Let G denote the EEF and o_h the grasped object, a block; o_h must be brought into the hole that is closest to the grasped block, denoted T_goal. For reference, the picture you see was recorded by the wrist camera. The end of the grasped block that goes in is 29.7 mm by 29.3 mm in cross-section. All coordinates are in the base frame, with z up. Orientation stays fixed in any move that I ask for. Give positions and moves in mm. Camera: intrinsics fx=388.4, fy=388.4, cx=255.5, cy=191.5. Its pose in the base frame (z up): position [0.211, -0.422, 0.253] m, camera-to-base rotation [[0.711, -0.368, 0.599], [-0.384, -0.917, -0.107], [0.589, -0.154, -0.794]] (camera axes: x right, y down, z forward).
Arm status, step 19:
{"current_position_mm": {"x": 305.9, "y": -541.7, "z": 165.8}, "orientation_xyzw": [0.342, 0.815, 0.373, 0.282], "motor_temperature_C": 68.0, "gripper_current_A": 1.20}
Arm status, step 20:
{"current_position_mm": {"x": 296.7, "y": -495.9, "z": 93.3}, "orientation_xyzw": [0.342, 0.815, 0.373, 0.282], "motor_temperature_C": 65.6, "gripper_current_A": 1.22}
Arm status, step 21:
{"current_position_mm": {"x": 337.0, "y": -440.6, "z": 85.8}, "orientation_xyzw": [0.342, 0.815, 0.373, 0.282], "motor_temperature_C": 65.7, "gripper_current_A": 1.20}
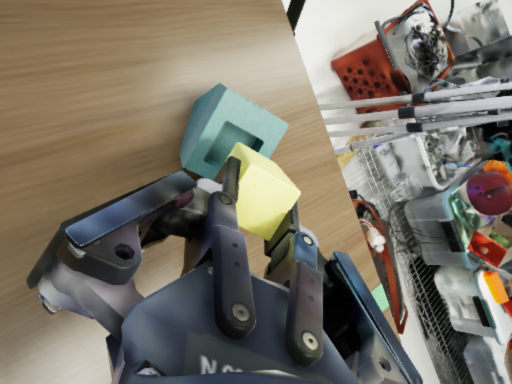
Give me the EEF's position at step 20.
{"x": 296.7, "y": -495.9, "z": 93.3}
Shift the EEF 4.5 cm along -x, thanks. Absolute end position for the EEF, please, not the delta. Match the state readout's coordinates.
{"x": 292.0, "y": -440.6, "z": 85.8}
